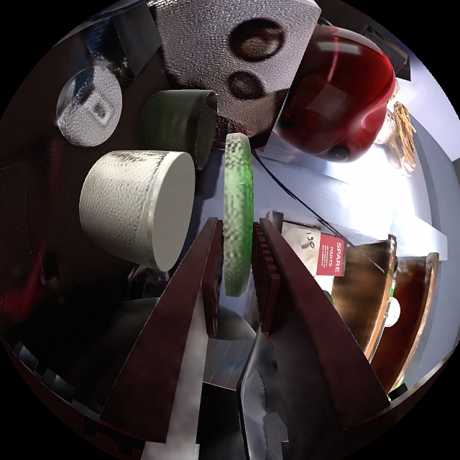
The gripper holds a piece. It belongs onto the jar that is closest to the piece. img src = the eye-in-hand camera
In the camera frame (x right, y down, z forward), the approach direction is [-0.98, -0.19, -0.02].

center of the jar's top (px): (178, 212)
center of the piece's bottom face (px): (227, 215)
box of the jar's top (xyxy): [152, 152, 195, 272]
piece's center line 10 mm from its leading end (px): (240, 215)
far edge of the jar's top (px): (191, 214)
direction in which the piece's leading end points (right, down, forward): [-1.00, -0.01, 0.01]
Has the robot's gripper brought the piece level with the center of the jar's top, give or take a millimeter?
no
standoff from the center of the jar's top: 45.1 mm
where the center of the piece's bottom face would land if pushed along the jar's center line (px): (171, 204)
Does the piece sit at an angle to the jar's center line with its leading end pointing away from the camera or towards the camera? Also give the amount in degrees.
away, 1°
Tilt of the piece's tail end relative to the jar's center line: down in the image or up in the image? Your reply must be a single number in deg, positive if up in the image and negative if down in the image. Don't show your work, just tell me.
10
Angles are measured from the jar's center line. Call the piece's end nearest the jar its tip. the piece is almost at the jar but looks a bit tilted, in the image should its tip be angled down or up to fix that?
its tip should be angled up.
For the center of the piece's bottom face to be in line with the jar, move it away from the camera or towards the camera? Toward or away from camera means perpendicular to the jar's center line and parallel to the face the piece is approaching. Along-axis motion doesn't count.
away
